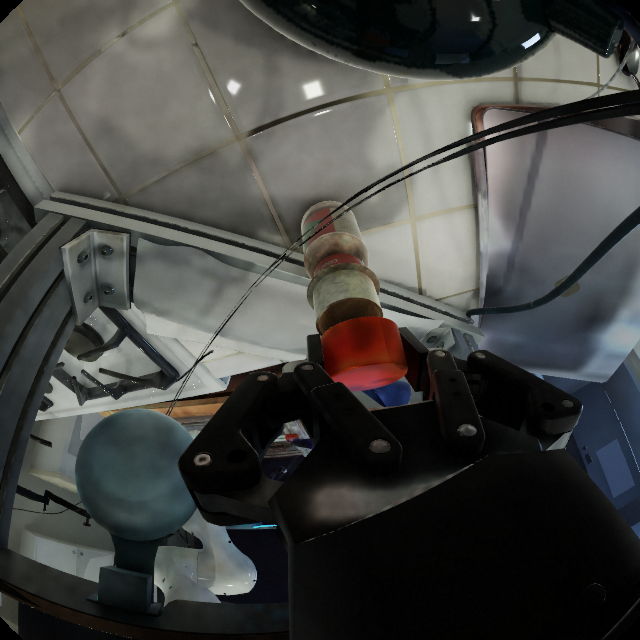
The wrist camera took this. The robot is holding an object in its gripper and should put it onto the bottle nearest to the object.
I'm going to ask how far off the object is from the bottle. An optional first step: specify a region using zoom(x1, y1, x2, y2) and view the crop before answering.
zoom(270, 240, 420, 390)
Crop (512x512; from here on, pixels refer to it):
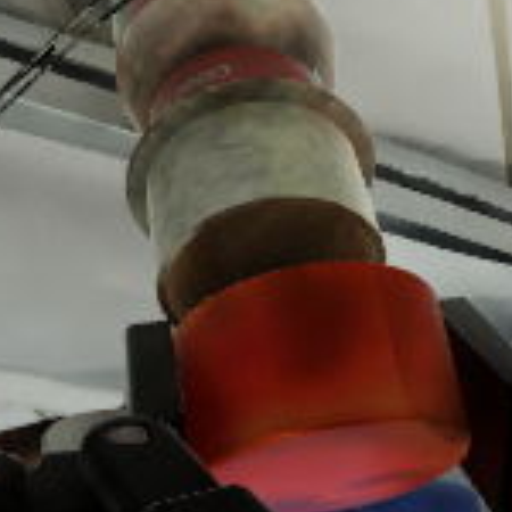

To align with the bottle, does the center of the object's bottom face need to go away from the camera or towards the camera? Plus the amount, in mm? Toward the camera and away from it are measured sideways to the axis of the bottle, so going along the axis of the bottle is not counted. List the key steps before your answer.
Leading end at (305, 329), bottle at (273, 281)
Gap along the axis ≈ 8.7 mm
Pushed straight on, it lands at (296, 288)
Its miss has a component of 12.2 px away from the camera
Scale that way ≈ 4.0 px/mm
Offset = 12.2 / 4.0 = 3.0 mm
Answer: towards, 3.0 mm

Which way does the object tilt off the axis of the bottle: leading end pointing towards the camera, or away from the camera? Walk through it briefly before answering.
Leading end at (305, 329)
20 mm back along its center line: (327, 447)
If it were straight, that would be at (328, 434)
The difference has a component of 15.3 px away from the camera
At about 3.51 px/mm, that's 15.3 / 3.51 = 4.4 mm
Its rear end leans asin(4.4 / 20) = 13° that way, so its leading end points towards the camera
Answer: towards

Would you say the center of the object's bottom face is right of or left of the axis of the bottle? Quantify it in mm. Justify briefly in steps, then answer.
Leading end at (305, 329), bottle at (273, 281)
Gap along the axis ≈ 8.7 mm
Pushed straight on, it lands at (296, 288)
Its miss has a component of 21.4 px right
Scale that way ≈ 6.13 px/mm
Offset = 21.4 / 6.13 = 3.5 mm
Answer: right, 3.5 mm

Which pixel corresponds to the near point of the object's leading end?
(292, 265)

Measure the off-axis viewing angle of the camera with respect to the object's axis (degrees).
65°

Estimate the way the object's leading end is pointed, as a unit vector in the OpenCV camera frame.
[-0.11, -0.86, 0.50]
